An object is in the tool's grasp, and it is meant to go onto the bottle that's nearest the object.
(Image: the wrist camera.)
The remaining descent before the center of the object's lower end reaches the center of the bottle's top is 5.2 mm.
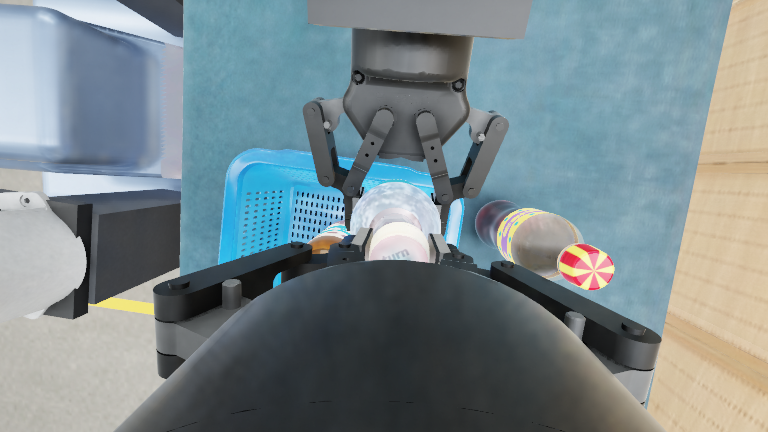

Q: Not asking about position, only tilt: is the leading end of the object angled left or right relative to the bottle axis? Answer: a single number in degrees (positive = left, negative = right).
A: -1

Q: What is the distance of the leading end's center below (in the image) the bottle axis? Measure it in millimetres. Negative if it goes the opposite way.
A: 4.0

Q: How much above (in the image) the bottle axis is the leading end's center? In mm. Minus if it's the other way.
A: -4.0

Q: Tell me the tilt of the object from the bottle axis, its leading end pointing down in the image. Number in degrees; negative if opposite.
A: -9

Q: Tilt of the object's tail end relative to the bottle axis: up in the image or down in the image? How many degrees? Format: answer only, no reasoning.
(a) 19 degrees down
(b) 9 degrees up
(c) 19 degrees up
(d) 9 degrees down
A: d

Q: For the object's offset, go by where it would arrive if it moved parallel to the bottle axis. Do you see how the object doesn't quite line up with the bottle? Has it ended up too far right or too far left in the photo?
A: It's ended up too far right.

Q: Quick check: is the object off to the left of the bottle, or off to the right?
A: It's off to the right.

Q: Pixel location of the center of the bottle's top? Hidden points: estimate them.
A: [395, 240]

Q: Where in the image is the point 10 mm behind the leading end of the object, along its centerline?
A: [399, 257]

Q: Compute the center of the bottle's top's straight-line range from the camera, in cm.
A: 18.3 cm

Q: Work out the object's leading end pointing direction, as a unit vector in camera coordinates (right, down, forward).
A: [0.06, -0.28, 0.96]

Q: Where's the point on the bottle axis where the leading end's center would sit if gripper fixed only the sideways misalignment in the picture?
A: [395, 242]

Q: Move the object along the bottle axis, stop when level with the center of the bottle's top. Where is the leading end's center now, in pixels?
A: [399, 247]
